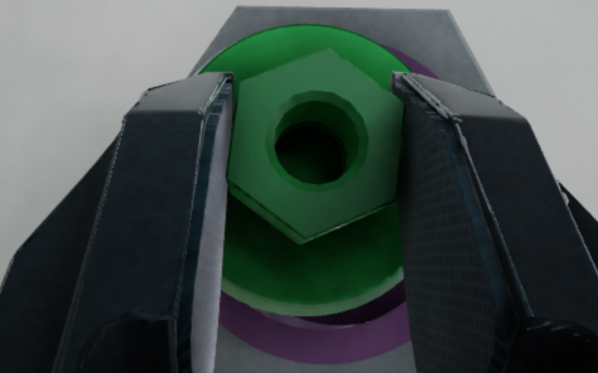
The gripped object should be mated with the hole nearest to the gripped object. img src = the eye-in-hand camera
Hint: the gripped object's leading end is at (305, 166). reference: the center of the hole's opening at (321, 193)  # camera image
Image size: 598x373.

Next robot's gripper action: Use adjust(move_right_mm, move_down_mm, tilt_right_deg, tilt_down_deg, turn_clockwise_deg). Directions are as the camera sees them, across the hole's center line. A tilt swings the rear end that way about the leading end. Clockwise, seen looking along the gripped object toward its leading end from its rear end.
adjust(-1.3, 2.1, -17, 0, 0)
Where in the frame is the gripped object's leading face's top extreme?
(305, 26)
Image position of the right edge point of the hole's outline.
(455, 190)
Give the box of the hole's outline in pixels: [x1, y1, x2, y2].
[196, 65, 455, 329]
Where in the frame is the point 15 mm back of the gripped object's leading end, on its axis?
(312, 150)
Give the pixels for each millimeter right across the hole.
6.0
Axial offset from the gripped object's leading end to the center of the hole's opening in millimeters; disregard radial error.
Hard to tell when looking along the axis: probably 13 to 27 mm. A look from the side would help.
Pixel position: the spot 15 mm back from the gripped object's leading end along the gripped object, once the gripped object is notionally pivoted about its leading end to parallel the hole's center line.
(278, 149)
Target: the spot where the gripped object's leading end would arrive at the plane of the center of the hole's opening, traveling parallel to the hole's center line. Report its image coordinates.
(328, 180)
